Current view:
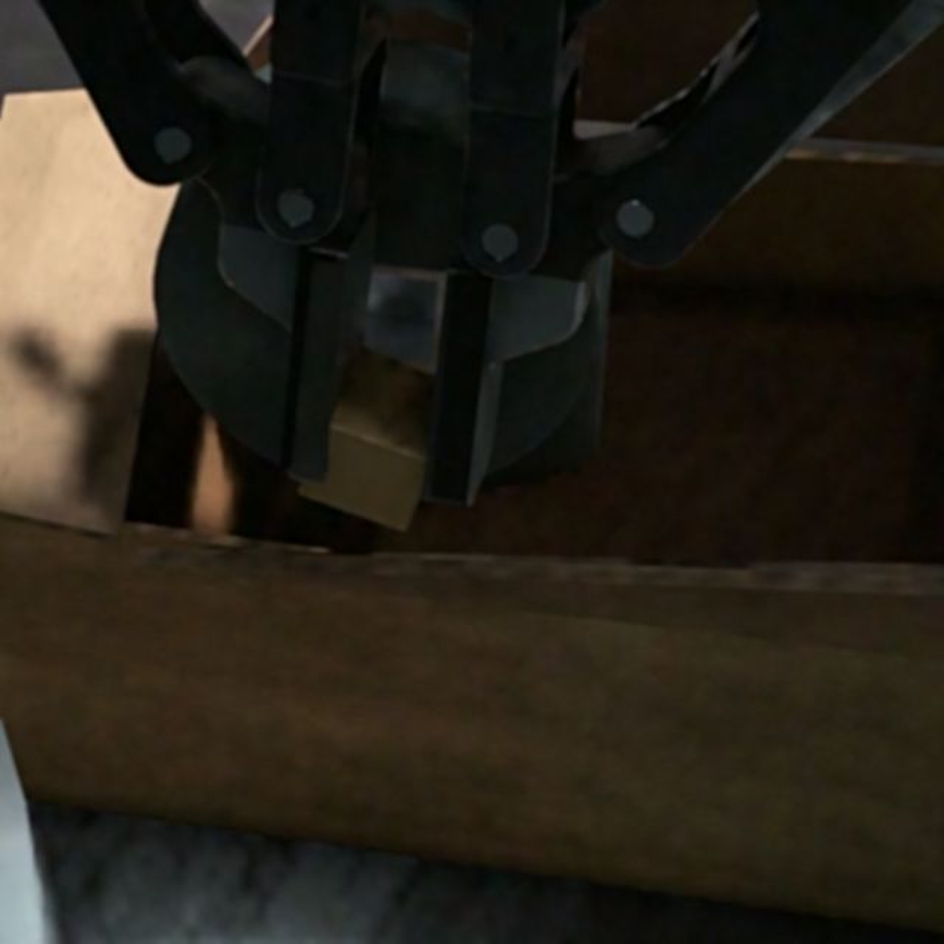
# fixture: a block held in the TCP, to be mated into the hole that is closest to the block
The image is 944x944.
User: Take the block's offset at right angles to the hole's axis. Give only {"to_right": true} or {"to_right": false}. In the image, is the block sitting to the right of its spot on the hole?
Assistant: {"to_right": true}
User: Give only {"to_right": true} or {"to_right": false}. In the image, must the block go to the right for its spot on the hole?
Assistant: {"to_right": false}
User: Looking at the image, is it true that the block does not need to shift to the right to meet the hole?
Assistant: Yes
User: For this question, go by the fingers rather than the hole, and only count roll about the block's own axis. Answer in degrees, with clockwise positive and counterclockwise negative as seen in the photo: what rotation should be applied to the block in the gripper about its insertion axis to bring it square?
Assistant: -15°
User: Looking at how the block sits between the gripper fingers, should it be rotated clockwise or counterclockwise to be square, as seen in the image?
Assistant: Counterclockwise
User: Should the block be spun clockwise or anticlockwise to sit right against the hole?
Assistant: anticlockwise
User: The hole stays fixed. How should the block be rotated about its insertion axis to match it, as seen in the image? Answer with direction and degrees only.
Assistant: counterclockwise 15 degrees
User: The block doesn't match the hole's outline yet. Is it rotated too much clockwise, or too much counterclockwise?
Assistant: It's rotated too much clockwise.
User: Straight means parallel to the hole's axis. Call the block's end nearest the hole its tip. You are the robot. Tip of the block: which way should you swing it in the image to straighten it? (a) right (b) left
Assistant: b
